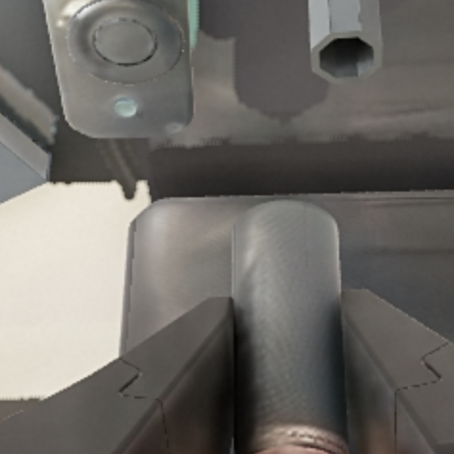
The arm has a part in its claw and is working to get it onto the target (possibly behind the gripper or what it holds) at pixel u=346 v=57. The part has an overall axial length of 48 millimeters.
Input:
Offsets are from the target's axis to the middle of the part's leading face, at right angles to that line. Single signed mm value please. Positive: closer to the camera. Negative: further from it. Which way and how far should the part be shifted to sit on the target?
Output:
8
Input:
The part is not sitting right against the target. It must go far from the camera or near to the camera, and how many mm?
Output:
Near to the camera, by 8 mm.
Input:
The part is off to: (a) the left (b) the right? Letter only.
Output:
a
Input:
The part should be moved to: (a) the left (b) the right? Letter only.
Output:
b
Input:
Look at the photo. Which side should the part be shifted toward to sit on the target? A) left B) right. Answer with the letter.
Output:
B
